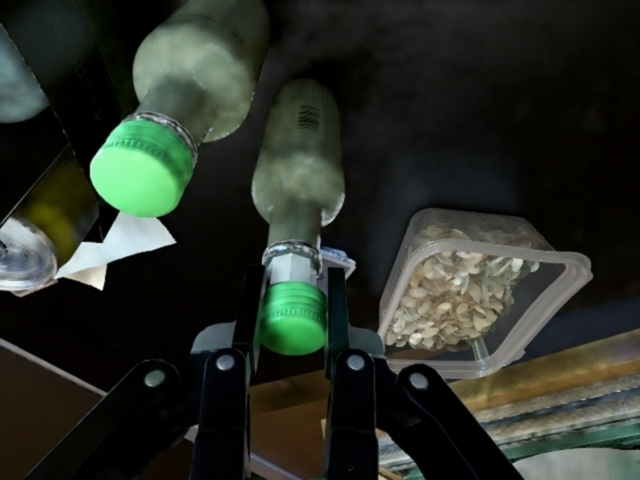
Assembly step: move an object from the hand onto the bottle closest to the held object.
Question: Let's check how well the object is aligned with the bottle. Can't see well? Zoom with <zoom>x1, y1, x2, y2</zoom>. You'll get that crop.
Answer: <zoom>240, 230, 360, 350</zoom>
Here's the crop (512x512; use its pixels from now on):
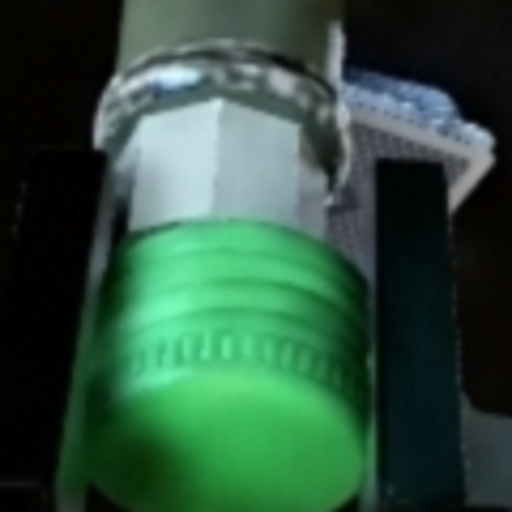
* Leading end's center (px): [236, 299]
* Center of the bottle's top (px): [210, 287]
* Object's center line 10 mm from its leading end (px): [231, 392]
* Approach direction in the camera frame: [0.01, -0.69, 0.72]
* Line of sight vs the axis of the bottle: 52 degrees
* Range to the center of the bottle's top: 15.3 cm
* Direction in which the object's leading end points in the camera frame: [-0.01, -0.69, 0.72]
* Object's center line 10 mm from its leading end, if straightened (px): [229, 392]
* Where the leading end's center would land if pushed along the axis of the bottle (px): [236, 290]
